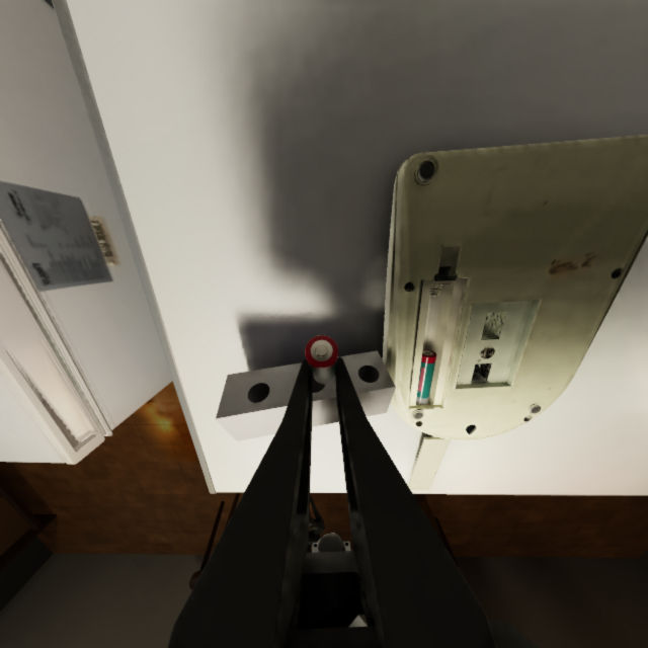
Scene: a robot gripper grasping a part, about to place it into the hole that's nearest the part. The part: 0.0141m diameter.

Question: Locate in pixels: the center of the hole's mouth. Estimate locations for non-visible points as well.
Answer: [315, 382]
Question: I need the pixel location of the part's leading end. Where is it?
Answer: [324, 373]
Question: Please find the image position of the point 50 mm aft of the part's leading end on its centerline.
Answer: [321, 349]
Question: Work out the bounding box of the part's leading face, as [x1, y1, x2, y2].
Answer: [313, 362, 334, 384]
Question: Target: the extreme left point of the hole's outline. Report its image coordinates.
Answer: [304, 384]
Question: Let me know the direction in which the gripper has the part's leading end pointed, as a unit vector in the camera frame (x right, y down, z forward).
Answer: [0.02, 0.43, 0.90]
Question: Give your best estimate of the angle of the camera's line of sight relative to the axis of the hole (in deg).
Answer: 33°
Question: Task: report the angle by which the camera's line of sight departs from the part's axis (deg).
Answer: 11°
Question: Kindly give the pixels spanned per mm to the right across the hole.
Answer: 1.3
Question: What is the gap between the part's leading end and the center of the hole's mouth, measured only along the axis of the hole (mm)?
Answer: 20.7 mm
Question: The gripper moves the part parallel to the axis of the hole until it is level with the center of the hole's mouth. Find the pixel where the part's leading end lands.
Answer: [325, 390]
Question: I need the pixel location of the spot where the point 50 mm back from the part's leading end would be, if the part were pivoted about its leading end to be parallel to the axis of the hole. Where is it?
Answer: [318, 311]
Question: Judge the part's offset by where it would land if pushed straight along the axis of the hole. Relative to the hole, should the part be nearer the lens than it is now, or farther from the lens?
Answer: Farther
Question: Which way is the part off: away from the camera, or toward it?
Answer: toward
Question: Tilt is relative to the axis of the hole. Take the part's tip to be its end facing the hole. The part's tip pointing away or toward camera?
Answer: away
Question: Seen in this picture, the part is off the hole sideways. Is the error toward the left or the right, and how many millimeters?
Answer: Toward the right, 6.9 mm
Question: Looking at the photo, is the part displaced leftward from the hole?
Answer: No
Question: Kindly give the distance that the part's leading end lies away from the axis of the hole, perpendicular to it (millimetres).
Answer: 9.8 mm
